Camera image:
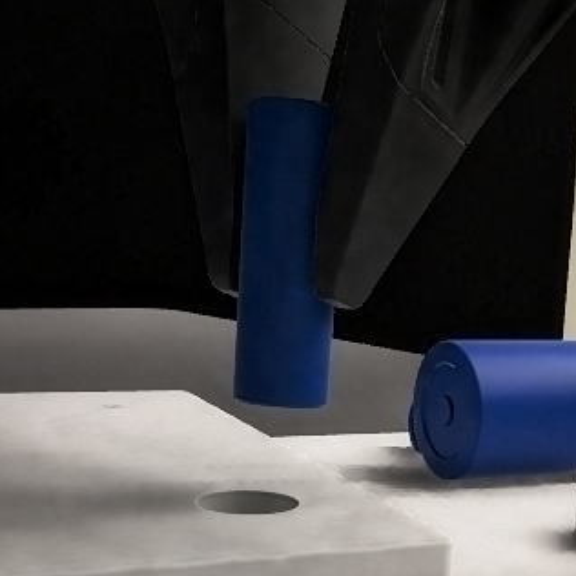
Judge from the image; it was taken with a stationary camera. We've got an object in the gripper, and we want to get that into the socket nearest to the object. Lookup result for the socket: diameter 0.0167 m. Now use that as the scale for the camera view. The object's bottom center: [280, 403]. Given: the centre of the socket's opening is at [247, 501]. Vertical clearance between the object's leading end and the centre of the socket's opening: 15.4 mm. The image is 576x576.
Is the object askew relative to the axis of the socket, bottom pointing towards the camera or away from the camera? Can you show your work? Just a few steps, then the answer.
If it were straight, the object would be seen about 81° from end-on
It's seen about 85° from end-on
Its back end leans 85 - 81 = 4° away from the camera, so its bottom points towards the camera
=> Towards
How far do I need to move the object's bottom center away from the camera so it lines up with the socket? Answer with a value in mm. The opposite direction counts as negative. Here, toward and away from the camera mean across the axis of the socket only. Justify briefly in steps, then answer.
Bottom at [280, 403], socket at [247, 501]
Gap along the axis ≈ 15.4 mm
Pushed straight in, it lands at [278, 490]
Its miss has a component of 11.5 px away from the camera
Scale that way ≈ 1.37 px/mm
Offset = 11.5 / 1.37 = 8.4 mm
=> -8.4
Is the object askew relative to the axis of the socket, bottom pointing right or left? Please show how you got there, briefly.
Bottom at [280, 403]
30 mm back along its center line: [291, 223]
If it were straight, that would be at [285, 222]
The difference has a component of 6.4 px right
At about 6.1 px/mm, that's 6.4 / 6.1 = 1.0 mm
Its back end leans asin(1.0 / 30) = 2° that way, so its bottom points left
=> Left
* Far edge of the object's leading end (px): [279, 398]
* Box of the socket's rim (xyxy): [196, 489, 298, 513]
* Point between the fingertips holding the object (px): [295, 301]
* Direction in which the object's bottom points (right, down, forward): [-0.08, 0.98, 0.17]
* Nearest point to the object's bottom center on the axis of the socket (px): [249, 410]
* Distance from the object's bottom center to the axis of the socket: 9.8 mm
